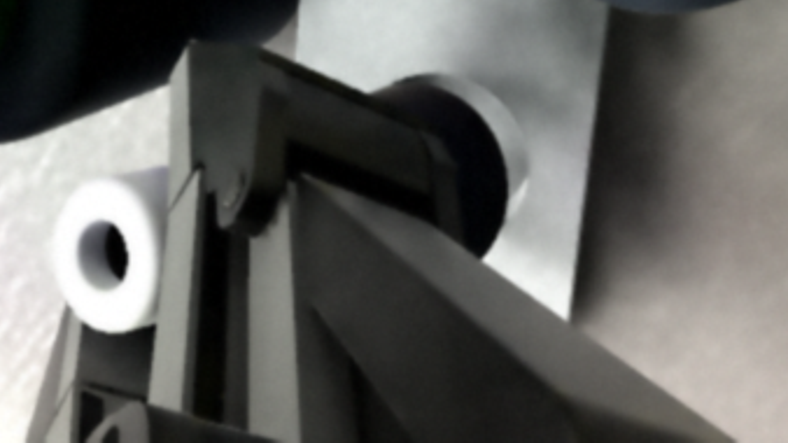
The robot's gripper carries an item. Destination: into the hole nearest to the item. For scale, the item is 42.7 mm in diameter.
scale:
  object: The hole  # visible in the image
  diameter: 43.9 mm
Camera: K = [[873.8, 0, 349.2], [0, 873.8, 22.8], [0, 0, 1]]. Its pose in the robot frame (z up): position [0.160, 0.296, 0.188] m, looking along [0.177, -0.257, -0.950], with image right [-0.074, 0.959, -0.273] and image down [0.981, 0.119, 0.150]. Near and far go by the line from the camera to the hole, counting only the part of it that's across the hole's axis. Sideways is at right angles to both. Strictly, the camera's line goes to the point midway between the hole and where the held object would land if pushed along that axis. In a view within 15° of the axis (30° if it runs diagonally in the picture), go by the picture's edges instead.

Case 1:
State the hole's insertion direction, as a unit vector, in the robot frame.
[0.00, 0.00, -1.00]
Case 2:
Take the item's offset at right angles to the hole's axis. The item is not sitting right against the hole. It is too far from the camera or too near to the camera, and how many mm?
Too near to the camera, by 2.9 mm.
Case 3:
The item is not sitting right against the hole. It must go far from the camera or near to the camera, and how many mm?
Far from the camera, by 2.9 mm.
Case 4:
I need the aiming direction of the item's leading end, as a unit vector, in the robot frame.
[0.16, 0.28, -0.95]
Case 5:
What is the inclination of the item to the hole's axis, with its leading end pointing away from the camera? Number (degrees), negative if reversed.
2
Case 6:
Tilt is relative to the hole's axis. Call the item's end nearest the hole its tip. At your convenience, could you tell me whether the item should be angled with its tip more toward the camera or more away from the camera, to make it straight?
Toward
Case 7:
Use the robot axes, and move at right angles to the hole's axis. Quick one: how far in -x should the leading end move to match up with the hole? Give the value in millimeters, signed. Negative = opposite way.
-3.2
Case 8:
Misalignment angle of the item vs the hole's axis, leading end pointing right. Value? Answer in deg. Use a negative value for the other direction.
19
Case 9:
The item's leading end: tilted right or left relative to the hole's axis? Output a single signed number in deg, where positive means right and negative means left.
19
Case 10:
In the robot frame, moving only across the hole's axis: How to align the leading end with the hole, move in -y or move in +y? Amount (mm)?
-y, 0.1 mm
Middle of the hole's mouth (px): (436, 161)
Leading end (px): (418, 181)
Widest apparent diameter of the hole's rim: 183 px
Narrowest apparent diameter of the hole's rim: 169 px
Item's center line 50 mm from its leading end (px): (285, 212)
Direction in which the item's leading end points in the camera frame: [0.52, 0.05, 0.86]
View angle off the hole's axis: 20°
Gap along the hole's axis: 24.2 mm
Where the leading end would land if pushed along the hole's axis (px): (438, 149)
